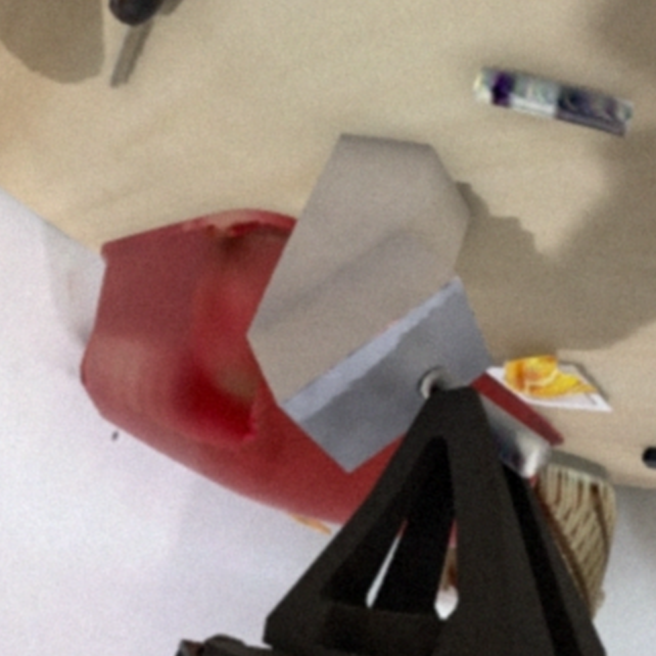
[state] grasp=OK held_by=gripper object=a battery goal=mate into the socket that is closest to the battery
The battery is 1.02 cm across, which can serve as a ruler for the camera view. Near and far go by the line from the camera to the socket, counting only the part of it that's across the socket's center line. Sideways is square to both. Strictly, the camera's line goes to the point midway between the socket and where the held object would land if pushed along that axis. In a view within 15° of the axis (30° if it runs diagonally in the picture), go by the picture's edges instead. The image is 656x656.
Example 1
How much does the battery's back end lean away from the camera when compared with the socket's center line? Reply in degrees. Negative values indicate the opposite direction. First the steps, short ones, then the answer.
If it were straight, the battery would be seen about 51° from end-on
It's seen about 45° from end-on
Its back end leans 51 - 45 = 6° nearer to the camera, so its leading end points further from the camera
Answer: -6
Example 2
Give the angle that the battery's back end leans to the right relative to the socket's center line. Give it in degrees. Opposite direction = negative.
8
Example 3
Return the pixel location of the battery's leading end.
(433,381)
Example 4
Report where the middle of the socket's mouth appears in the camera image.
(433,382)
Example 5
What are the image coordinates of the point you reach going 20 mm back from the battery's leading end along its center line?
(475,414)
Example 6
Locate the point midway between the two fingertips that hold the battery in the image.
(464,399)
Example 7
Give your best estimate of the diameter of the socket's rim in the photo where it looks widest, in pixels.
39
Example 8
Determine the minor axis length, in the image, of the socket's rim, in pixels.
24
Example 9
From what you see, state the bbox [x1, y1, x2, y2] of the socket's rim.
[416, 366, 449, 397]
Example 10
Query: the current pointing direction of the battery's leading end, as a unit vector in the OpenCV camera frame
[-0.55, -0.34, 0.76]
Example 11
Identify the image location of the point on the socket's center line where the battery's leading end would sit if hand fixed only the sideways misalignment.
(433,383)
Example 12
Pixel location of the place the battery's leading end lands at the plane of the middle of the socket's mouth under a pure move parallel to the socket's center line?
(433,381)
